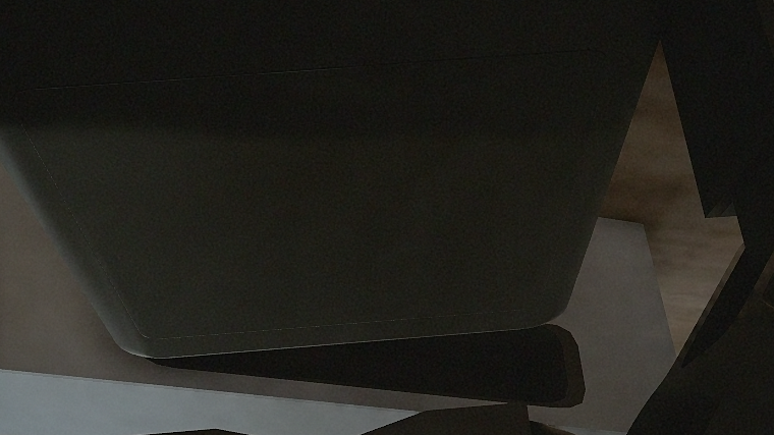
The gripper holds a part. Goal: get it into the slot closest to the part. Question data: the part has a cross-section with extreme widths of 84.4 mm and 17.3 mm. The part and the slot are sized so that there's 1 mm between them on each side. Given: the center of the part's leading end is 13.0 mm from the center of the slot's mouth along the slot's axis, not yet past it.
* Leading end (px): [344, 312]
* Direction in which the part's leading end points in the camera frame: [0.01, 0.55, 0.83]
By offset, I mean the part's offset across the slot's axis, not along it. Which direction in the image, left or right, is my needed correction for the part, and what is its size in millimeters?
Right, 7.6 mm
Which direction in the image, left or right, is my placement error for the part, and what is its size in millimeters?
Left, 7.6 mm
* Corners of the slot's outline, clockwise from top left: [169, 280], [559, 328], [571, 406], [154, 361]
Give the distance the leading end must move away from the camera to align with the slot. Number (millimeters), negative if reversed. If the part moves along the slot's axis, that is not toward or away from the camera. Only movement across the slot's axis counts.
4.1
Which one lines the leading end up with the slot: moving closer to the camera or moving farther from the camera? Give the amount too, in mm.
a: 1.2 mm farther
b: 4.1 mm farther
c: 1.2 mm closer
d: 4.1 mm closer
b
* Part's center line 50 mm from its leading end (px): [325, 153]
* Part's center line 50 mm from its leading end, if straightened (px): [406, 134]
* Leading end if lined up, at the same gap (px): [386, 310]
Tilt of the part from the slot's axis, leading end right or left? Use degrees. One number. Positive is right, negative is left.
11
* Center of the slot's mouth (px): [372, 343]
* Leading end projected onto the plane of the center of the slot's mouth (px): [332, 346]
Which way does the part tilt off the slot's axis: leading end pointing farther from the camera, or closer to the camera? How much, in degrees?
Farther, 10°
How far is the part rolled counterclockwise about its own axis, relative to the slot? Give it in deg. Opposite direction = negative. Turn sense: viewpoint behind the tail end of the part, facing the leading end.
5
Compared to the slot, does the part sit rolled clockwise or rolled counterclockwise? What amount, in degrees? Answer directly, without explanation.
Counterclockwise, 5°
